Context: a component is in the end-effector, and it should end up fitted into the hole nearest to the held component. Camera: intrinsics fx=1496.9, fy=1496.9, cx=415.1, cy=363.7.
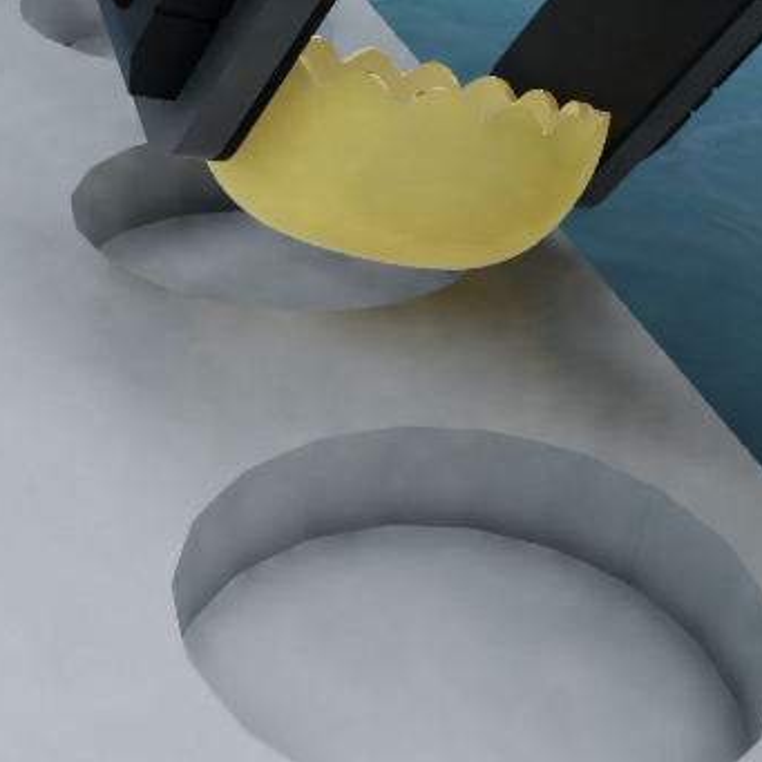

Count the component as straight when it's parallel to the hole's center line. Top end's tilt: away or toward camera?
away
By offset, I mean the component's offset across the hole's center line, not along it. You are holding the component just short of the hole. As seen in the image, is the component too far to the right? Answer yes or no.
Yes
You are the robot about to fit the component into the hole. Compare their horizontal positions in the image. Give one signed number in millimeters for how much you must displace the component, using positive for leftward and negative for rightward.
+10.4 mm
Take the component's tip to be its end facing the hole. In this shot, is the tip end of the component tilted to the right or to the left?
It's tilted to the left.
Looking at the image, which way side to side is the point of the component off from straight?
Left
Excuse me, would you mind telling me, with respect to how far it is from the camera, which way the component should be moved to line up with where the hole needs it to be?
Farther from the camera
